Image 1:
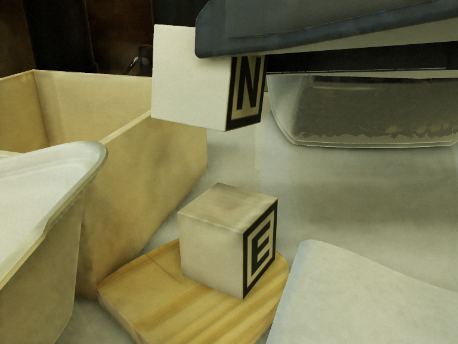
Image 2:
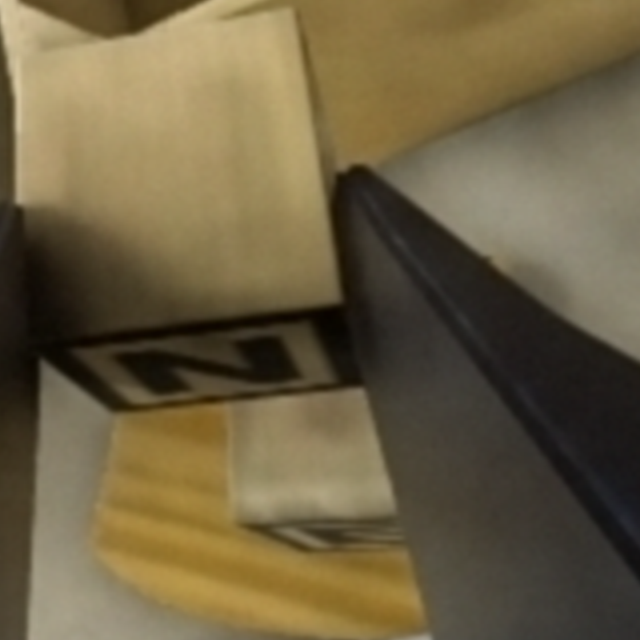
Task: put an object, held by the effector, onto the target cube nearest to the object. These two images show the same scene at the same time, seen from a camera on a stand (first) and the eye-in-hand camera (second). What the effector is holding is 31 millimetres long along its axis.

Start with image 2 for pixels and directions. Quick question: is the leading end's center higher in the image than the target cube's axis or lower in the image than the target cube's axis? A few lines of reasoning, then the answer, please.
Leading end at (225, 270), target cube at (326, 402)
Gap along the axis ≈ 33.2 mm
Pushed straight on, it lands at (312, 343)
Its miss has a component of 59.8 px up in the image
Scale that way ≈ 7.56 px/mm
Offset = 59.8 / 7.56 = 7.9 mm
Answer: Higher

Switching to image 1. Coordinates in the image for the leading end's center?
(207, 120)

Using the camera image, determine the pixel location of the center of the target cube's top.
(228, 204)

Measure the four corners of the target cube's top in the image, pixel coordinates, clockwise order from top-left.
(176, 211), (217, 180), (278, 197), (242, 233)

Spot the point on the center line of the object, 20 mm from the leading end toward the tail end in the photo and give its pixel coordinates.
(212, 63)

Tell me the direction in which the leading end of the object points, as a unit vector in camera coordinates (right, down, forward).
[-0.10, 0.95, 0.29]

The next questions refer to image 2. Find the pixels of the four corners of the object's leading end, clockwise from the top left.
(98, 170), (332, 134), (375, 387), (109, 416)

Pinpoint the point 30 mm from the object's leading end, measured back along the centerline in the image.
(168, 168)

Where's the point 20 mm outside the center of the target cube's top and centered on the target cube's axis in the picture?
(277, 366)

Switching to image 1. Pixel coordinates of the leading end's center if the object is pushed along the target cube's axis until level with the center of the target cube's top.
(210, 200)
